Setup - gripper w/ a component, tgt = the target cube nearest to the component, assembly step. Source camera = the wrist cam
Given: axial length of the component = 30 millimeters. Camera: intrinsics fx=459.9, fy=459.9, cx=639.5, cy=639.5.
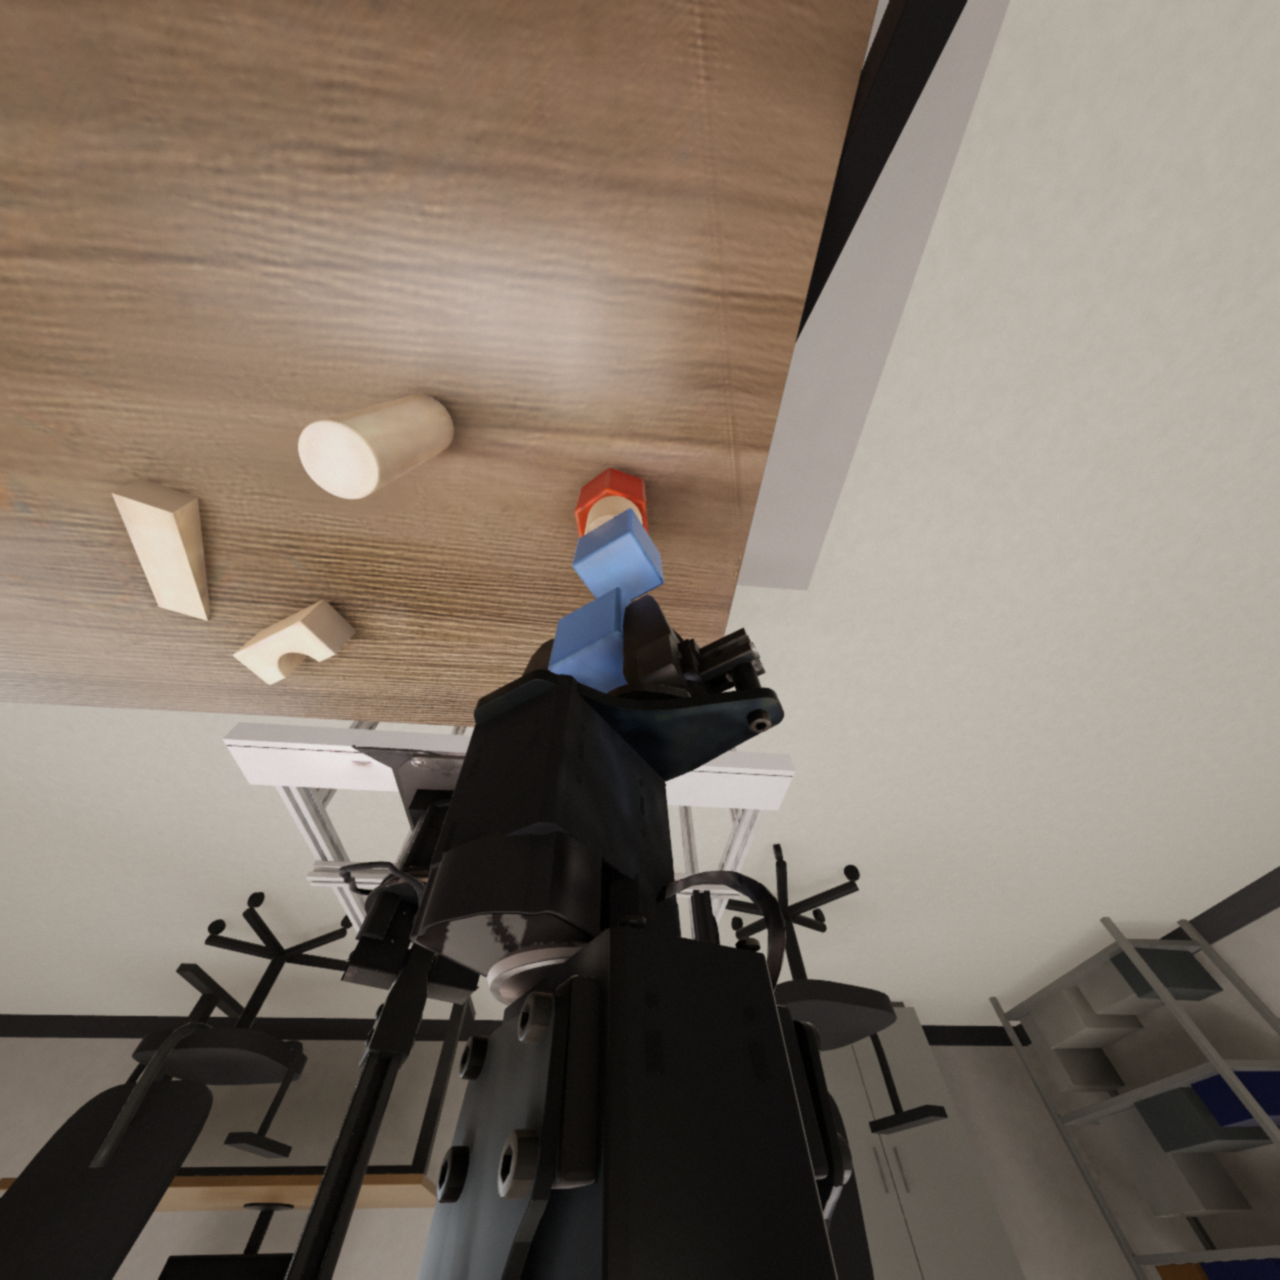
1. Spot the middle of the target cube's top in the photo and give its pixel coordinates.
(618,574)
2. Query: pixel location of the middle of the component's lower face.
(608,628)
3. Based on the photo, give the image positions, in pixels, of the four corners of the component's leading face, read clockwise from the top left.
(556,619), (619,584), (658,637), (599,667)
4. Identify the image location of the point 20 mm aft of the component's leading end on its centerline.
(607,660)
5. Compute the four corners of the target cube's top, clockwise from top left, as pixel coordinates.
(570,565), (631,530), (665,583), (607,614)
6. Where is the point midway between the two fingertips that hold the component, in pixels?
(607,637)
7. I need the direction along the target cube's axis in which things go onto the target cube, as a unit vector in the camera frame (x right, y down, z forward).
[-0.02, -0.57, 0.82]
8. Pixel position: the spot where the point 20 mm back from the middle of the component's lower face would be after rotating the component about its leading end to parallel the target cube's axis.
(606,659)
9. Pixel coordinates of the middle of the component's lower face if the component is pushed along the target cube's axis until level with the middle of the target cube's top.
(610,600)
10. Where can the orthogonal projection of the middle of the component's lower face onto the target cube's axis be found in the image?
(617,602)
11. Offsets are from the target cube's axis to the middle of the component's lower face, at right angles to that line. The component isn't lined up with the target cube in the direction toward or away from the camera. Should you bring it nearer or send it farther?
Nearer
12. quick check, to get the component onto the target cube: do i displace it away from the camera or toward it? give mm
toward the camera, 12 mm
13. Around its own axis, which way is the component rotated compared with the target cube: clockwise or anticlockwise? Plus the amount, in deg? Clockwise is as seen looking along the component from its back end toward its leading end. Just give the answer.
1° anticlockwise
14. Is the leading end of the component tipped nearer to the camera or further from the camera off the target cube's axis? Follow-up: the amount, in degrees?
1° nearer
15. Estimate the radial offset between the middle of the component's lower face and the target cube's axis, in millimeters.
13
